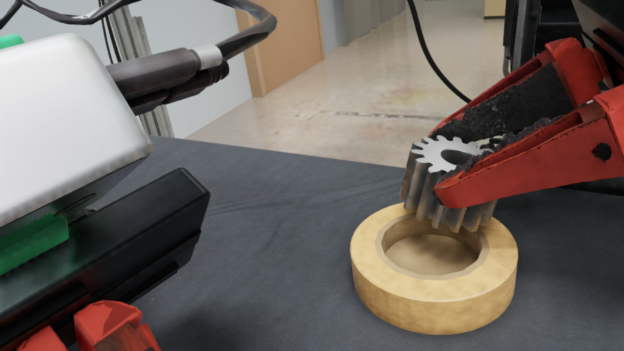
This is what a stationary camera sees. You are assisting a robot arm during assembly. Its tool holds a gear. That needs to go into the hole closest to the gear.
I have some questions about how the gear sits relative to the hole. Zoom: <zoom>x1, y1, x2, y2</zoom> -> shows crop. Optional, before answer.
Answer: <zoom>330, 90, 570, 330</zoom>
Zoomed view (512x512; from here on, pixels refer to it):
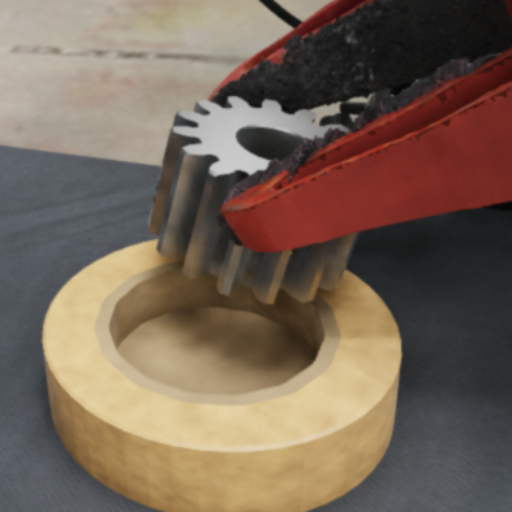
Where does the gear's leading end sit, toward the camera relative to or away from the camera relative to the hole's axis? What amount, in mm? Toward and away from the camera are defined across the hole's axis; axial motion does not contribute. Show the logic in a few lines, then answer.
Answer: Lower end at (244, 243), hole at (213, 324)
Gap along the axis ≈ 10.1 mm
Pushed straight in, it lands at (244, 281)
Its miss has a component of 44.1 px away from the camera
Scale that way ≈ 2.76 px/mm
Offset = 44.1 / 2.76 = 16.0 mm
Answer: Away, 16.0 mm
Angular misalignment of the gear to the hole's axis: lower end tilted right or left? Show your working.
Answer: Lower end at (244, 243)
20 mm back along its center line: (268, 165)
If it were straight, that would be at (245, 163)
The difference has a component of 22.7 px right
At about 5.04 px/mm, that's 22.7 / 5.04 = 4.5 mm
Its upper end leans asin(4.5 / 20) = 13° that way, so its lower end points left
Answer: Left
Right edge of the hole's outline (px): (324, 329)
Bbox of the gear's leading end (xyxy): [148, 191, 343, 305]
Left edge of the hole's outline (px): (109, 320)
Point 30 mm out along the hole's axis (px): (213, 202)
